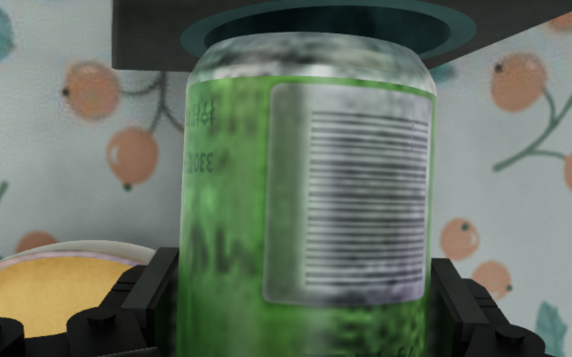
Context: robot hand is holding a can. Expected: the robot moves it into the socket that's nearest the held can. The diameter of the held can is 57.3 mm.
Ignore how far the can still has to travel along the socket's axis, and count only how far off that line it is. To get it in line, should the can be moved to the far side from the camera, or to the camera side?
To the far side from the camera, 5 mm.
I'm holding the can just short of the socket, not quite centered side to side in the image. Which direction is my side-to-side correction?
Rightward.
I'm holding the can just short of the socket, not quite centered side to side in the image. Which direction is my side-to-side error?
Leftward.
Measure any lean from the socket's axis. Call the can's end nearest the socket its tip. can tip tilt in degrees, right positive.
3.7
